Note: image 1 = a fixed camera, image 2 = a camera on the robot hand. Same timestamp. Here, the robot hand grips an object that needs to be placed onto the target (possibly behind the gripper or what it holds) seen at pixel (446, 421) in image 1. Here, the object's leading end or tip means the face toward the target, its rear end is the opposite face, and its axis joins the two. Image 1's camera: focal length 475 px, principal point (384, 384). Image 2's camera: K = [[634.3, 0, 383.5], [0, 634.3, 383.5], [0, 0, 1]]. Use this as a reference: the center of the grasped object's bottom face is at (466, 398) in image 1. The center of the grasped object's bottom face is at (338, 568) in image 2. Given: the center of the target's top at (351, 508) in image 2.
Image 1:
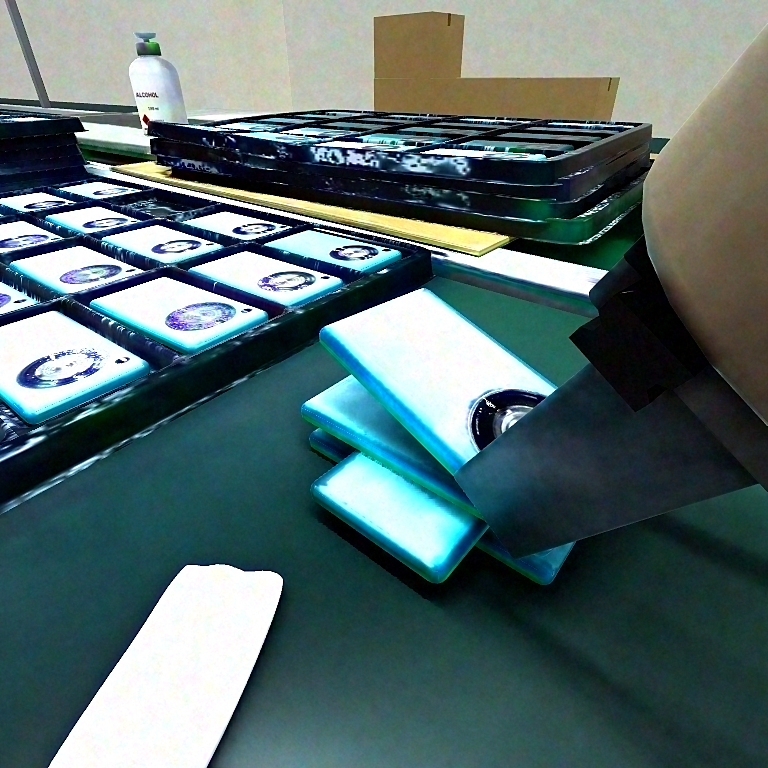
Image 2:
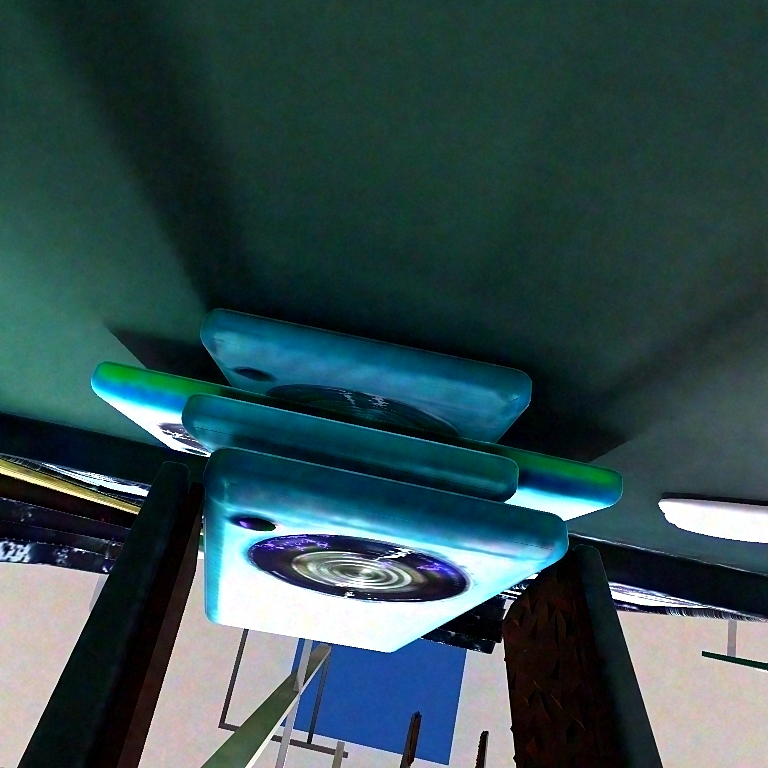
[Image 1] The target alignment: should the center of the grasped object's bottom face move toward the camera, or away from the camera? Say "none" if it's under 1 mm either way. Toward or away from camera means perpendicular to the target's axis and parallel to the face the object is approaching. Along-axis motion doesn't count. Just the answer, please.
away
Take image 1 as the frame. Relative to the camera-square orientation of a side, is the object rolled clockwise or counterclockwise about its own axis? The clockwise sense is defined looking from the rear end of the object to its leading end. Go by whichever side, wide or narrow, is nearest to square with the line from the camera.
clockwise
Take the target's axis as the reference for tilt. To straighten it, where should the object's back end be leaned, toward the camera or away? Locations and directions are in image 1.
It should be leaned away from the camera.
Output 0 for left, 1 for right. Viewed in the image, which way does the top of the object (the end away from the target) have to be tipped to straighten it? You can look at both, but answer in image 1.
0
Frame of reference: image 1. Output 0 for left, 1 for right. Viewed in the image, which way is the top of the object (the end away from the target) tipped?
1
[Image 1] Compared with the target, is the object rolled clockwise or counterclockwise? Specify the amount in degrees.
clockwise, 10 degrees
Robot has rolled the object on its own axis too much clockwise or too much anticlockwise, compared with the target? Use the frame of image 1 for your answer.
clockwise
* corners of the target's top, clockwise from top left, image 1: (299, 402), (385, 351), (612, 441), (549, 538)
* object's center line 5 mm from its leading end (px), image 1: (470, 388)
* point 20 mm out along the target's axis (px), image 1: (450, 376)
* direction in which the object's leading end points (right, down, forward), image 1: [-0.13, 0.69, 0.71]
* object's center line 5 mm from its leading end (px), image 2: (334, 591)
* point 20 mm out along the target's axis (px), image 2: (331, 596)
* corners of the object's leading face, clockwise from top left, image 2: (211, 439), (576, 515), (399, 630), (209, 596)
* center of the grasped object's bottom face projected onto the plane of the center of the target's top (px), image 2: (352, 504)
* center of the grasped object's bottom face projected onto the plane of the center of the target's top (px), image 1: (463, 429)
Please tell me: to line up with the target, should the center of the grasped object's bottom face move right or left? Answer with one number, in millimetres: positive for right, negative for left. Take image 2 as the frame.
-0.1
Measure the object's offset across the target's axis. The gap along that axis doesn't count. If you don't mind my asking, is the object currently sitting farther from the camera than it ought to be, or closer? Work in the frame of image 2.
closer
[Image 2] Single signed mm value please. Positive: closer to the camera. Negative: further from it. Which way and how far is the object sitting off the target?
7.6
